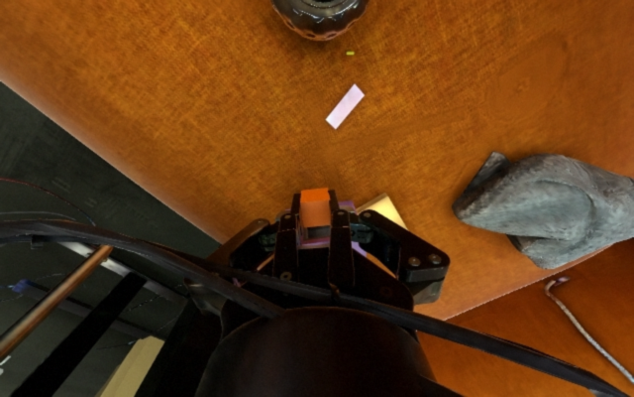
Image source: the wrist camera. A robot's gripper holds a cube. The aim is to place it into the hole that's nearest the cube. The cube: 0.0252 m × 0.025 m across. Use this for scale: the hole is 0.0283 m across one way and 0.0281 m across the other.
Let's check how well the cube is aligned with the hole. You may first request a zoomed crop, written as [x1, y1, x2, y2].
[270, 180, 370, 280]
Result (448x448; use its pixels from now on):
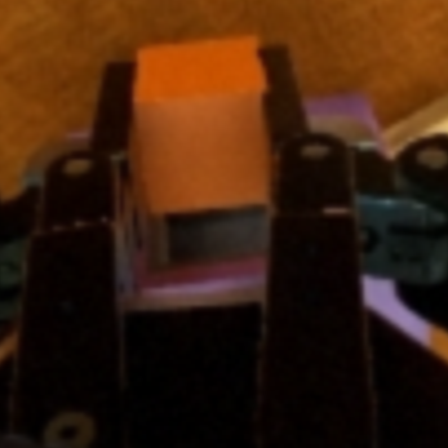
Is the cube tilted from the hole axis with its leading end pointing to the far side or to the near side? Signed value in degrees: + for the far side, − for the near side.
-5
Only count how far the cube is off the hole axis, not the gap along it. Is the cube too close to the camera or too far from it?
Too close
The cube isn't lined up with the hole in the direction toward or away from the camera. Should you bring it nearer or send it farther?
Farther
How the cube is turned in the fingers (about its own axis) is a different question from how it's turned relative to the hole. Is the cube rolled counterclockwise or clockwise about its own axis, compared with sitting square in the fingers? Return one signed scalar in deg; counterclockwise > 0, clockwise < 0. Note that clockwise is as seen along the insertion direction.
1
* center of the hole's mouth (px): (220, 210)
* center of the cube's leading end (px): (211, 175)
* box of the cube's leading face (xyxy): [150, 139, 276, 215]
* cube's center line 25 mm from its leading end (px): (199, 67)
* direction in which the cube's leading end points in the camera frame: [0.10, 0.89, 0.44]
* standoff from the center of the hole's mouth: 13.3 mm
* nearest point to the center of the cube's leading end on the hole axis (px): (212, 163)
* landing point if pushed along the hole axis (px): (219, 223)
